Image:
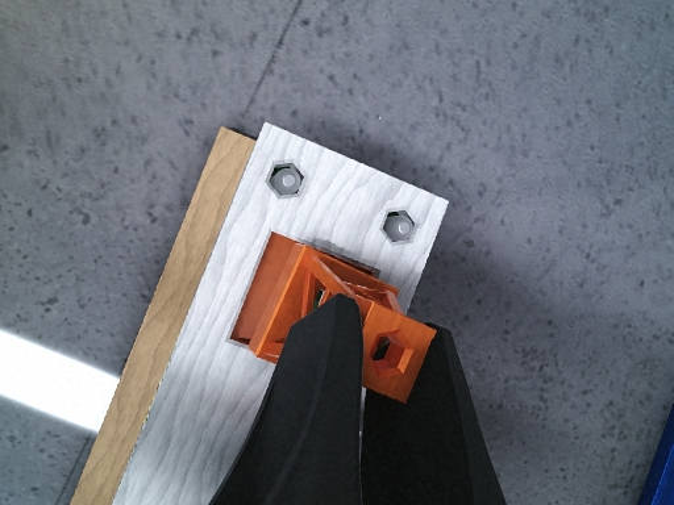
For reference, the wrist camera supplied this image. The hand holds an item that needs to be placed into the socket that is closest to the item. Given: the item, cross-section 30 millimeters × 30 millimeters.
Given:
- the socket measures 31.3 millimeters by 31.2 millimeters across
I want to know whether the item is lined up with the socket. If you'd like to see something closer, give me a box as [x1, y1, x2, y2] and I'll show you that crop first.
[170, 160, 440, 430]
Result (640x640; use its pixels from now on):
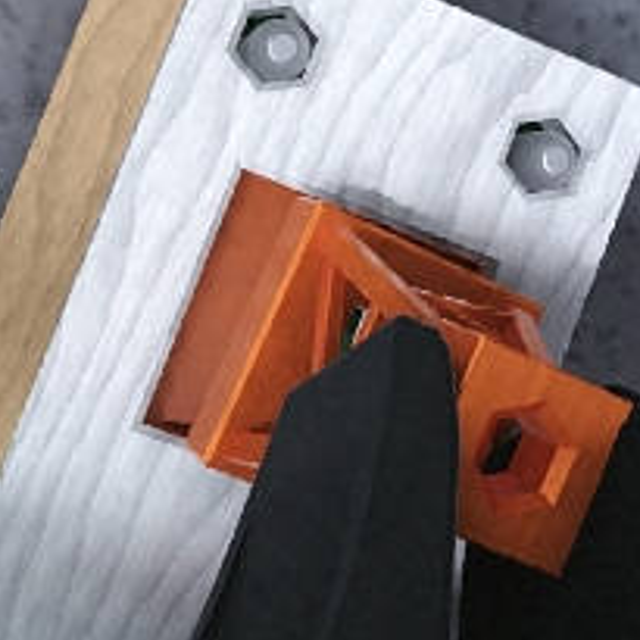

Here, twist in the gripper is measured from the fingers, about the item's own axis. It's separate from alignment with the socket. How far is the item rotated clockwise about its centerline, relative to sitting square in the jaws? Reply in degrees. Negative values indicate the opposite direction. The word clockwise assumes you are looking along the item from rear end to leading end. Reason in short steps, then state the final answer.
Across its leading end, its midline runs from (299, 492) to (408, 246)
Square in the fingers, that would run from (303, 493) to (405, 245)
So it's rolled about 2° clockwise
So: 2

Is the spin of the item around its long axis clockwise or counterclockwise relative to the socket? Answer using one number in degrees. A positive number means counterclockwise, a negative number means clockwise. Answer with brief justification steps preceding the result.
Across its leading end, its midline runs from (299, 492) to (408, 246)
Matched to the socket, that would run from (305, 494) to (403, 244)
So it's rolled about 3° clockwise
So: -3

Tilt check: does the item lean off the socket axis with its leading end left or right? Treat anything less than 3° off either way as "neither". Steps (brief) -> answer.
Leading end at (354, 368)
30 mm back along its center line: (469, 430)
If it were straight, that would be at (409, 406)
The difference has a component of 61.8 px right
At about 10.41 px/mm, that's 61.8 / 10.41 = 5.9 mm
Its rear end leans asin(5.9 / 30) = 11° that way, so its leading end points left
So: left

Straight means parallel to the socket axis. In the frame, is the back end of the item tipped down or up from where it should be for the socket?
down

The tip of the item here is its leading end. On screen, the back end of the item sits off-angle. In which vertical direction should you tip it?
Up

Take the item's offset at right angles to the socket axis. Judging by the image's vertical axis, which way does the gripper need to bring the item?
Up

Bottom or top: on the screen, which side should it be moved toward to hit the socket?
top

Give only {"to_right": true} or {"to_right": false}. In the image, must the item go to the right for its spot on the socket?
{"to_right": false}

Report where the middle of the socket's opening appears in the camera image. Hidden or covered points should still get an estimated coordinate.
(319, 343)

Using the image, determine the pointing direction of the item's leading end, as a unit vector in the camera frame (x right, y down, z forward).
[-0.39, -0.10, 0.92]

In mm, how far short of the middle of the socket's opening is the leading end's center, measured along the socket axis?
Hard to tell when looking along the axis: probably 0 to 8 mm. A look from the side would settle it.

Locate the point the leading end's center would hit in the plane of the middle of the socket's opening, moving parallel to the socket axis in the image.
(348, 364)

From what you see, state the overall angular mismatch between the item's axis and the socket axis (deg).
12°
